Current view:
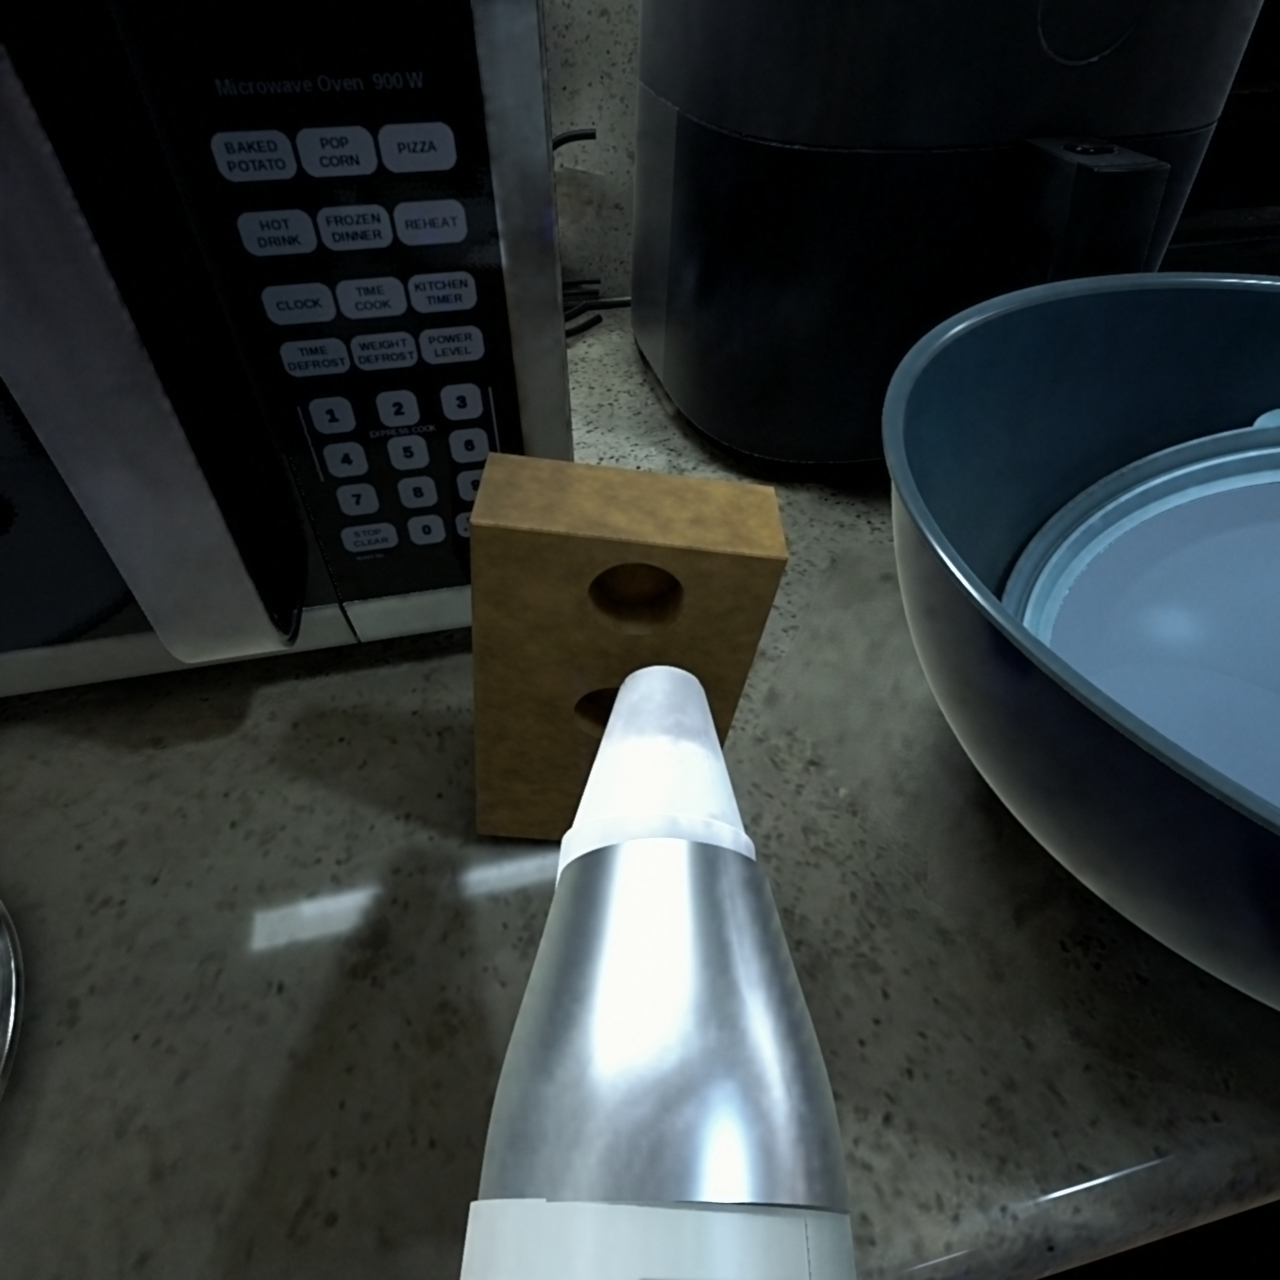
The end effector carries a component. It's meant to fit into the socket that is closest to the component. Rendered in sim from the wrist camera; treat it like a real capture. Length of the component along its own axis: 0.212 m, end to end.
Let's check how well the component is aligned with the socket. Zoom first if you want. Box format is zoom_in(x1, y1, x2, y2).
zoom_in(360, 530, 990, 1160)
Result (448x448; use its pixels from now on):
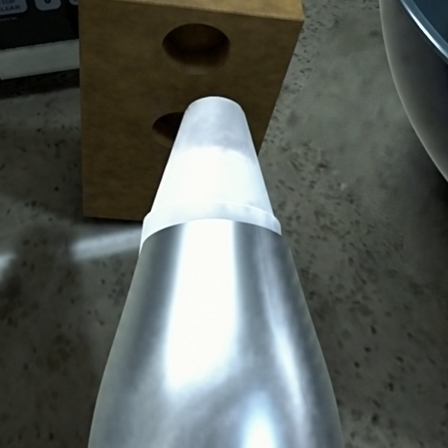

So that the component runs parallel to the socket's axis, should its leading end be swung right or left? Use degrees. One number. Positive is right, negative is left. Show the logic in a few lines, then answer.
Leading end at (214, 108)
50 mm back along its center line: (212, 271)
If it were straight, that would be at (217, 261)
The difference has a component of 5.2 px left
At about 4.08 px/mm, that's 5.2 / 4.08 = 1.3 mm
Its back end leans asin(1.3 / 50) = 1° that way, so its leading end points right
=> -1

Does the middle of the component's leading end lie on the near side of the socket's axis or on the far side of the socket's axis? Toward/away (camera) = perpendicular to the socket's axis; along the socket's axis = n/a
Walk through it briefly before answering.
Leading end at (214, 108), socket at (196, 49)
Gap along the axis ≈ 23.3 mm
Pushed straight in, it lands at (213, 57)
Its miss has a component of 8.0 px to the far side
Scale that way ≈ 2.23 px/mm
Offset = 8.0 / 2.23 = 3.6 mm
=> Far side

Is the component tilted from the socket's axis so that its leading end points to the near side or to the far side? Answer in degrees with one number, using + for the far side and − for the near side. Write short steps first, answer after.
If it were straight, the component would be seen about 48° from end-on
It's seen about 54° from end-on
Its back end leans 54 - 48 = 6° to the far side, so its leading end points to the near side
=> -6

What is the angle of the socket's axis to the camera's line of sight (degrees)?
41°

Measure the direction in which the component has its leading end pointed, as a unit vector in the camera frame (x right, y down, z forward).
[0.03, -0.78, 0.63]
